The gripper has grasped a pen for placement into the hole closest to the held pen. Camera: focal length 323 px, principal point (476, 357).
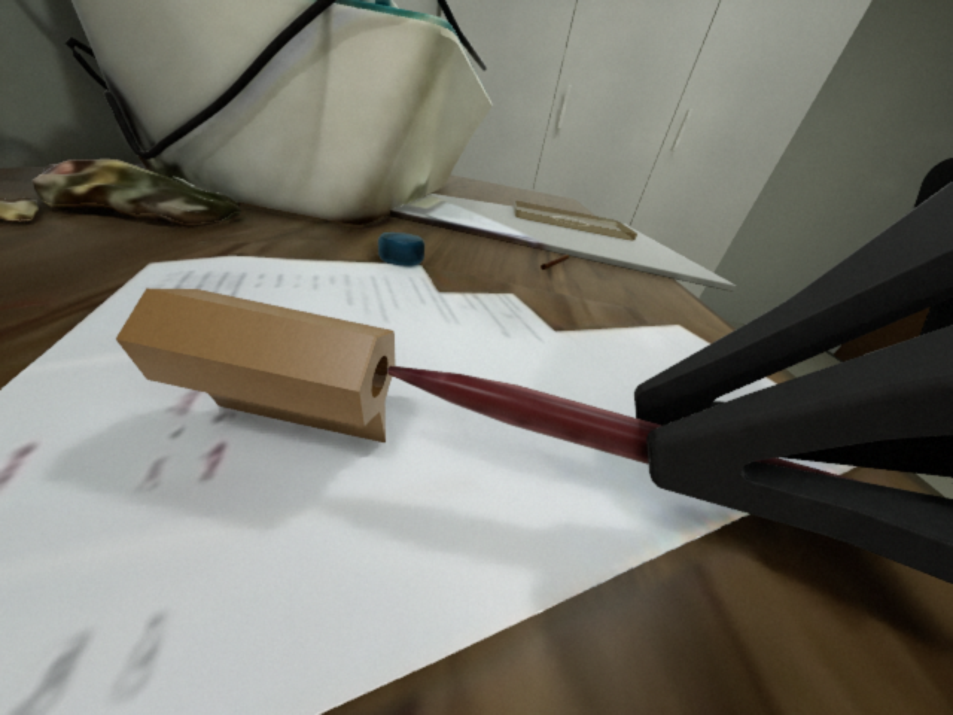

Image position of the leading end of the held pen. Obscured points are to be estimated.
(386, 369)
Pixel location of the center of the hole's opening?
(380, 376)
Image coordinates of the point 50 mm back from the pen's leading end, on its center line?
(599, 428)
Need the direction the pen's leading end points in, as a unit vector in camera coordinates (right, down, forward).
[-0.96, -0.27, 0.01]
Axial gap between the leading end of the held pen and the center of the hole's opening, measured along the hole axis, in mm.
2.5 mm
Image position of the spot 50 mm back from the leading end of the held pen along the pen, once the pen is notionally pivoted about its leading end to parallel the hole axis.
(604, 415)
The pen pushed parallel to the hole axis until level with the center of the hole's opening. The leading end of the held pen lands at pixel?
(376, 366)
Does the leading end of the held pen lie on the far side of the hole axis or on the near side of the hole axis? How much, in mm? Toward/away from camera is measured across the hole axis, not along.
Near side, 4.6 mm
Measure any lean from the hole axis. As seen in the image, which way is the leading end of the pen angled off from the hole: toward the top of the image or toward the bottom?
top
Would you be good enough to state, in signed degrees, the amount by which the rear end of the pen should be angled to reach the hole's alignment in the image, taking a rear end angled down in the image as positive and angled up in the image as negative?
-4°
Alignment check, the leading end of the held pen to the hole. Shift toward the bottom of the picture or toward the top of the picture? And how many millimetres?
Down, 2.0 mm
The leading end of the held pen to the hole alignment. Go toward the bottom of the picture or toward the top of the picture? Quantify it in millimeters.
Down, 2.0 mm
